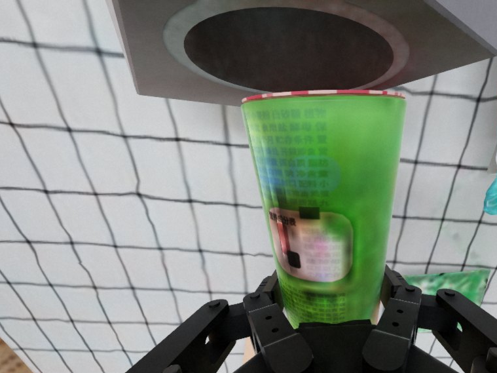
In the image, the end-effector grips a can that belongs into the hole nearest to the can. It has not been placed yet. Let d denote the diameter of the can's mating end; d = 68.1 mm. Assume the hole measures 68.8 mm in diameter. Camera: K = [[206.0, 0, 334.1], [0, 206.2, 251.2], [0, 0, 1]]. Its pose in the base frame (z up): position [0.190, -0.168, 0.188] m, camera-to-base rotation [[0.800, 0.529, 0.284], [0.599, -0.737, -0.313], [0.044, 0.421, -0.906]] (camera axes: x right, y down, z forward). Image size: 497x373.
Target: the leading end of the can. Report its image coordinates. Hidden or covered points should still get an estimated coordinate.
(324, 100)

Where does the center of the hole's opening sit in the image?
(296, 68)

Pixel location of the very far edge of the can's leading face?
(321, 105)

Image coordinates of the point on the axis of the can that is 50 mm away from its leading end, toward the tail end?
(329, 212)

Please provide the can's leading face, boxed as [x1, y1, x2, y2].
[241, 89, 406, 105]

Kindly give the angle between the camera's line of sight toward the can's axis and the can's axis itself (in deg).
86 degrees

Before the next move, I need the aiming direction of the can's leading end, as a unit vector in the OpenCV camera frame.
[-0.03, -0.85, -0.53]

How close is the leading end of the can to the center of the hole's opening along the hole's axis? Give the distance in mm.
7.6 mm

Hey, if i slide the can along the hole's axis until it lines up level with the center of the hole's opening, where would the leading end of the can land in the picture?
(324, 77)

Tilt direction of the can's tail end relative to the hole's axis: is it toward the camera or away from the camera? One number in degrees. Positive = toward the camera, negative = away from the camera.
-7

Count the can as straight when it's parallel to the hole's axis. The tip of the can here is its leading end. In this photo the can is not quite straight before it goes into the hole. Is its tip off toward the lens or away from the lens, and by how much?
Toward the lens, 7°

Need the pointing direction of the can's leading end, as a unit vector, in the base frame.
[-0.62, 0.78, 0.13]

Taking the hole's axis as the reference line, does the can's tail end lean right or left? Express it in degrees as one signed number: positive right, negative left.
1

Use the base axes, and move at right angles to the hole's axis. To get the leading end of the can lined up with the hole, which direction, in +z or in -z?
+z

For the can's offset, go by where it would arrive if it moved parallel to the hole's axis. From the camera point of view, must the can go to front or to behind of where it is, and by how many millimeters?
To front, 9.0 mm

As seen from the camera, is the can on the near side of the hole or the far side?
far

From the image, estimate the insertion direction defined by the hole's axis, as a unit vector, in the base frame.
[-0.61, 0.79, 0.00]
